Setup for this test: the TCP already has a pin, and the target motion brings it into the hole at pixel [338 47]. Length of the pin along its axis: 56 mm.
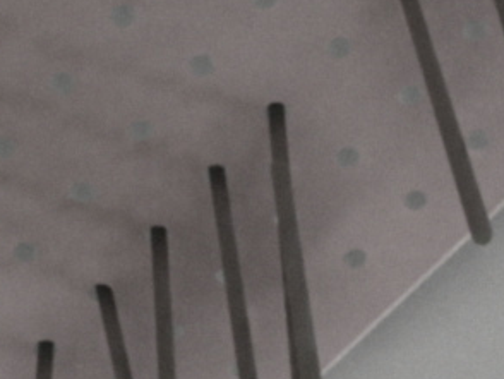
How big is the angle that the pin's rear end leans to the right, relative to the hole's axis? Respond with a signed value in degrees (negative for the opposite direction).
0
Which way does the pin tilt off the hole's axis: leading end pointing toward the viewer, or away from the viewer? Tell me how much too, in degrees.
4° toward
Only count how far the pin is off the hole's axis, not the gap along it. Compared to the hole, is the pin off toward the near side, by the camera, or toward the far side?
Toward the near side, 2 mm.
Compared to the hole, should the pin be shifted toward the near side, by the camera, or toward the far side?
Toward the far side, 2 mm.
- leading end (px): [278, 162]
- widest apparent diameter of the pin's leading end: 18 px
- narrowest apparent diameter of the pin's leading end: 13 px
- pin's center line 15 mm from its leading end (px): [296, 280]
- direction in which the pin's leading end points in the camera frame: [-0.15, -0.65, 0.75]
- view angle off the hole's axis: 36°
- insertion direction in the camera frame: [-0.14, -0.59, 0.79]
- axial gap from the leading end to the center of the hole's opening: 19 mm
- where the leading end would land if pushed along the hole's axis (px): [262, 45]
